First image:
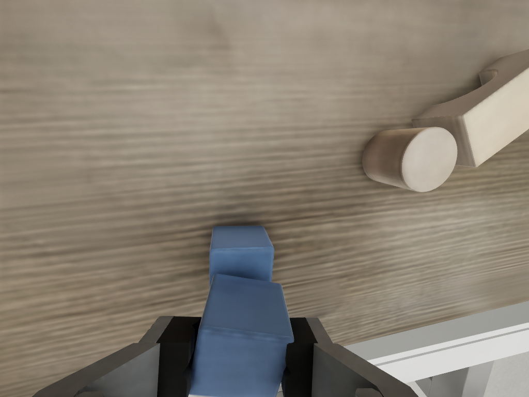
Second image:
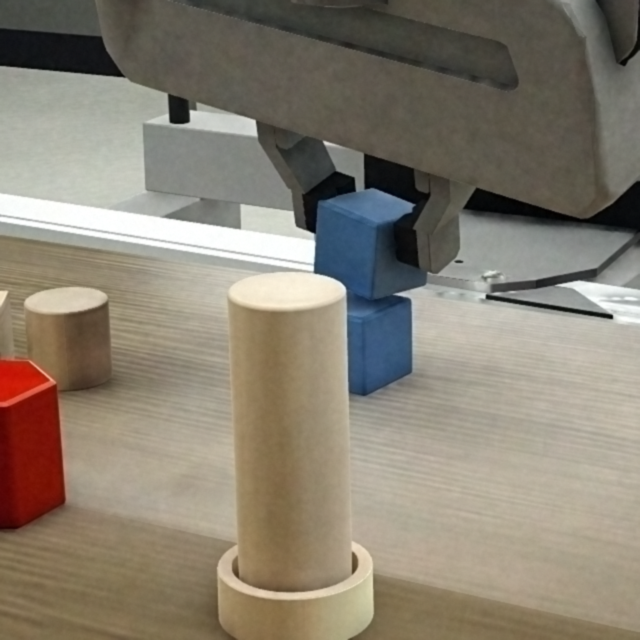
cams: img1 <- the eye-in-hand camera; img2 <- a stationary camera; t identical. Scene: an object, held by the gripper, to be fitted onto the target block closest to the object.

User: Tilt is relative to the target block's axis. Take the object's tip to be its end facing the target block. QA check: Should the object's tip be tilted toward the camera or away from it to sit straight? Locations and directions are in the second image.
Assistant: The tip should be tilted 3° toward the camera.
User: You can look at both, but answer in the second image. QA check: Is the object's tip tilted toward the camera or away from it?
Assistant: The tip is tilted 3° away from the camera.
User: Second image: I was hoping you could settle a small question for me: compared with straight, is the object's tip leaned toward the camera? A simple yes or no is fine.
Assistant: No
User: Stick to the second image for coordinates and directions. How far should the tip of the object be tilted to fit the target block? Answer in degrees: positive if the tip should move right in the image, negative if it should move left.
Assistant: +6°
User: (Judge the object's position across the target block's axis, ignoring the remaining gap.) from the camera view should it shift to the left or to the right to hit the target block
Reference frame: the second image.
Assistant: to the left
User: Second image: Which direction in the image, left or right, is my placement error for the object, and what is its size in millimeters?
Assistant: Right, 5.3 mm
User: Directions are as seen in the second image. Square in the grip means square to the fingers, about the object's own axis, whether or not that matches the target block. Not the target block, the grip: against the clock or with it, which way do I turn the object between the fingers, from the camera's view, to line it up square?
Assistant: against
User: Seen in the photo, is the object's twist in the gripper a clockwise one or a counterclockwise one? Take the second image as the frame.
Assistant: It's a clockwise twist.
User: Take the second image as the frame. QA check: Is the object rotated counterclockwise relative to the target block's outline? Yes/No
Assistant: No
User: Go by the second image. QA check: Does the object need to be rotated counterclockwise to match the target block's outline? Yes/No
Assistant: Yes
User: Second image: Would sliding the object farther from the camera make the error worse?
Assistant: Yes
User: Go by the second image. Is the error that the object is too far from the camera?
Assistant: Yes
